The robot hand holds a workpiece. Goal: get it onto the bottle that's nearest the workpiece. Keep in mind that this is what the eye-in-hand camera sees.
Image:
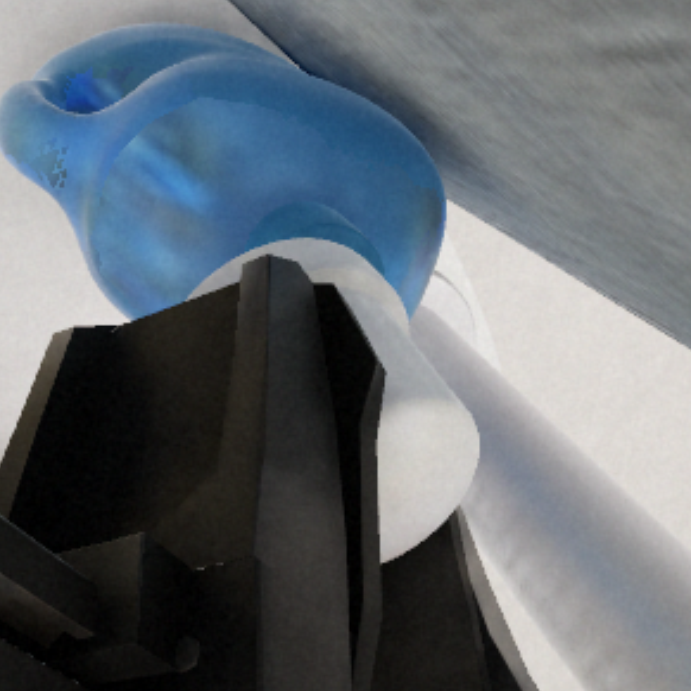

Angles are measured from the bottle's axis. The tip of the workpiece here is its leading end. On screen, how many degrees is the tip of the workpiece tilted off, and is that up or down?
16°, up

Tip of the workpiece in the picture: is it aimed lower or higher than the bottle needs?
higher

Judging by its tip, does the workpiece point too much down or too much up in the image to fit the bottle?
up

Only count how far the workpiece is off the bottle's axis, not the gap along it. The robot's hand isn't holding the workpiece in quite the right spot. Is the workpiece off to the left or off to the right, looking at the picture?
It's off to the left.

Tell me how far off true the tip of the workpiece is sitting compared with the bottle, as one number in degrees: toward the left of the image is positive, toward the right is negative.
13°
